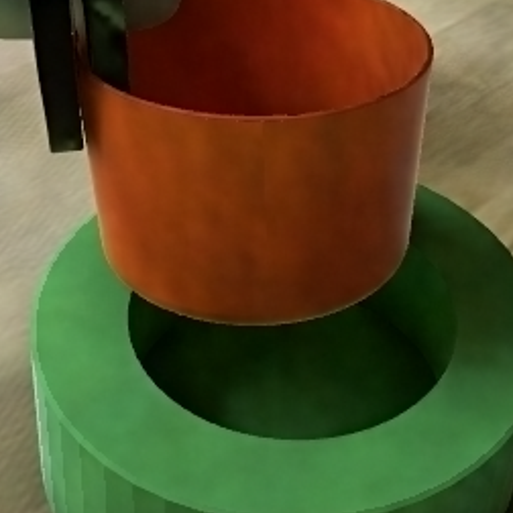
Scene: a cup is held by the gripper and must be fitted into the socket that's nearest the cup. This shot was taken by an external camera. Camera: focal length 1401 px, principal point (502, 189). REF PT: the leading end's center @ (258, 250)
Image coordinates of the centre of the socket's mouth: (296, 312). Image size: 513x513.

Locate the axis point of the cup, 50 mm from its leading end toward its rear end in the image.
(257, 42)

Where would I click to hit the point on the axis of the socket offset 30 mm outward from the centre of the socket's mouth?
(304, 209)

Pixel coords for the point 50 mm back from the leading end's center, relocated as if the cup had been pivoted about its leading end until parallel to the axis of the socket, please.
(268, 66)

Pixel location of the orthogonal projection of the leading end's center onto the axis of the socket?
(297, 294)

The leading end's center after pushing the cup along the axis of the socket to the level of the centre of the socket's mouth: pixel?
(257, 268)

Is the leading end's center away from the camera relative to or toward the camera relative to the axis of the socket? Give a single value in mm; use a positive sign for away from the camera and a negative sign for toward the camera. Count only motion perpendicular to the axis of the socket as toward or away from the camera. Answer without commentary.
+13

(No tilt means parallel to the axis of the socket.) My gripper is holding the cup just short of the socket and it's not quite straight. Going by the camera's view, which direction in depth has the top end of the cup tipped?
Away from the camera

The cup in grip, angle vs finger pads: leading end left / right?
left
